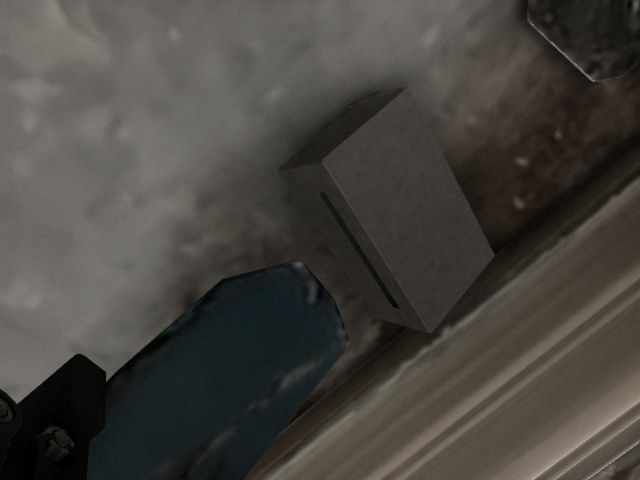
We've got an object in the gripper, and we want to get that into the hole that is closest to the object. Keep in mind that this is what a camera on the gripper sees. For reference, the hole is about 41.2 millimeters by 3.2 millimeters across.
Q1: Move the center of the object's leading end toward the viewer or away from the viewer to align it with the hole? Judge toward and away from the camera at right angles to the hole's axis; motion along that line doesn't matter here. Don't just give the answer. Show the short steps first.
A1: Leading end at (325, 286), hole at (361, 253)
Gap along the axis ≈ 16.2 mm
Pushed straight in, it lands at (367, 244)
Its miss has a component of 10.4 px toward the viewer
Scale that way ≈ 1.64 px/mm
Offset = 10.4 / 1.64 = 6.3 mm
Answer: Away
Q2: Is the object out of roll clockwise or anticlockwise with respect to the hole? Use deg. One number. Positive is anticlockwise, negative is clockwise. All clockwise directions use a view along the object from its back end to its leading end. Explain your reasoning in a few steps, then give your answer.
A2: Across its leading end, its midline runs from (303, 256) to (344, 314)
Matched to the hole, that would run from (300, 254) to (348, 317)
So it's rolled about 10° clockwise
Answer: -10
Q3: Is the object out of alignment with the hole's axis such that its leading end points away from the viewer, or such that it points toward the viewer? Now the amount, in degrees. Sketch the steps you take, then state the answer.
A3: Leading end at (325, 286)
50 mm back along its center line: (165, 449)
If it were straight, that would be at (161, 452)
The difference has a component of 2.9 px away from the viewer
At about 0.63 px/mm, that's 2.9 / 0.63 = 4.6 mm
Its back end leans asin(4.6 / 50) = 5° that way, so its leading end points toward the viewer
Answer: Toward, 5 degrees
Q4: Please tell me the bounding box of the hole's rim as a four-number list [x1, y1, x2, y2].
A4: [322, 192, 397, 307]
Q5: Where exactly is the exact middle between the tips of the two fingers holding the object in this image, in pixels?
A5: (149, 476)
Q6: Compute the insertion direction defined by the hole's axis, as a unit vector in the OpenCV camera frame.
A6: [0.67, -0.63, 0.38]
